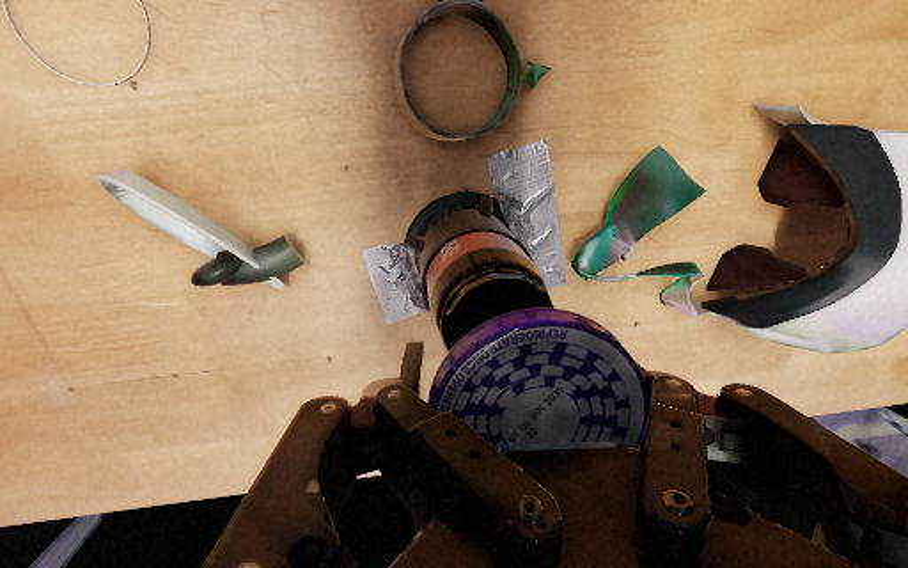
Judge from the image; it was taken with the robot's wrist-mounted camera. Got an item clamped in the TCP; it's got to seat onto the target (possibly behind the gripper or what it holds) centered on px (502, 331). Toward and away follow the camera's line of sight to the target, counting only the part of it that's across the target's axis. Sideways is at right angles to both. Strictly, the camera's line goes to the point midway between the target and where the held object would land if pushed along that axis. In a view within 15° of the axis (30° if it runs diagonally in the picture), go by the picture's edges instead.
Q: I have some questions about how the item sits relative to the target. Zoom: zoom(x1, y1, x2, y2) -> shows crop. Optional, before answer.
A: zoom(280, 78, 770, 568)
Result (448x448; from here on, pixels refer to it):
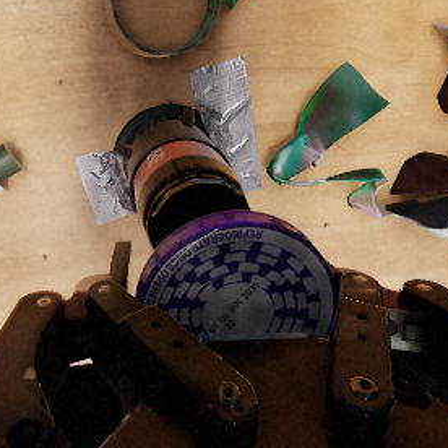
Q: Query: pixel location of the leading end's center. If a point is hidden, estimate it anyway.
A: (231, 300)
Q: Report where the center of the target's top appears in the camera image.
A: (203, 231)
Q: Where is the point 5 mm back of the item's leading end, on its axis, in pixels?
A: (235, 309)
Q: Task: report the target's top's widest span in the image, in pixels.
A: 104
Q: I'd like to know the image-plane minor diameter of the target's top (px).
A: 90
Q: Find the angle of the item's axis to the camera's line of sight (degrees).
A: 37
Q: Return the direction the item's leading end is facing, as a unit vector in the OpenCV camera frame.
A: [-0.06, -0.27, 0.96]
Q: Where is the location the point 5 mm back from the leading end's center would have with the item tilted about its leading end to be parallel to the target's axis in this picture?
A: (235, 310)
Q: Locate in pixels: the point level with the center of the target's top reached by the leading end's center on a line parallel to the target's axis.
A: (191, 209)
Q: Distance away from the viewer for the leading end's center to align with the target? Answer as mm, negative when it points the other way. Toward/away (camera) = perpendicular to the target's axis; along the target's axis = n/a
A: 15.9
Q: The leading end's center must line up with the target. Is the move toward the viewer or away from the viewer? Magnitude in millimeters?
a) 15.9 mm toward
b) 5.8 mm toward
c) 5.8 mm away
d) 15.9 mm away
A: d
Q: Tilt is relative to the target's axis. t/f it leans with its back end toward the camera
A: true
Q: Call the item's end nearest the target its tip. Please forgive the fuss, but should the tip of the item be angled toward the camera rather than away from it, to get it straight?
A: Yes
